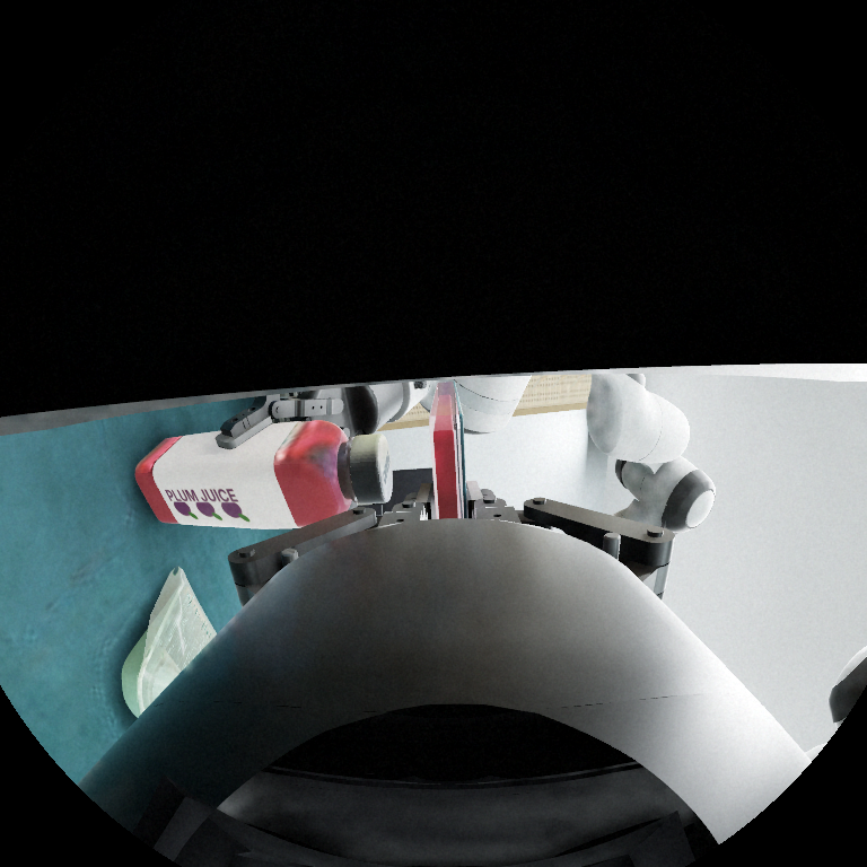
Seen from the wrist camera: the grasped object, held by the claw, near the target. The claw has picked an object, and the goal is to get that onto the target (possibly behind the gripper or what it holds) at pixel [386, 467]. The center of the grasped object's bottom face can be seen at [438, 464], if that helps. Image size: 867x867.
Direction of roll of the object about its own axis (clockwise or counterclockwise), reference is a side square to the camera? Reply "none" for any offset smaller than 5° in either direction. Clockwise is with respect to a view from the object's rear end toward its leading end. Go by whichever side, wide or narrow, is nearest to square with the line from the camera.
counterclockwise
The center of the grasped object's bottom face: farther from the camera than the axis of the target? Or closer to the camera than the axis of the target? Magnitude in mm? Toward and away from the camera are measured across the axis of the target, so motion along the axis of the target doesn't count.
Can't tell exactly from this view: somewhere between 10.0 mm closer and 6.0 mm farther. I'd look again from closer, or from another side.
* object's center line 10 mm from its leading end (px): [455, 463]
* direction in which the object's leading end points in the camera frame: [-1.00, 0.06, 0.05]
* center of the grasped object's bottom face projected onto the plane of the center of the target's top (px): [386, 468]
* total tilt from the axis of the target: 1°
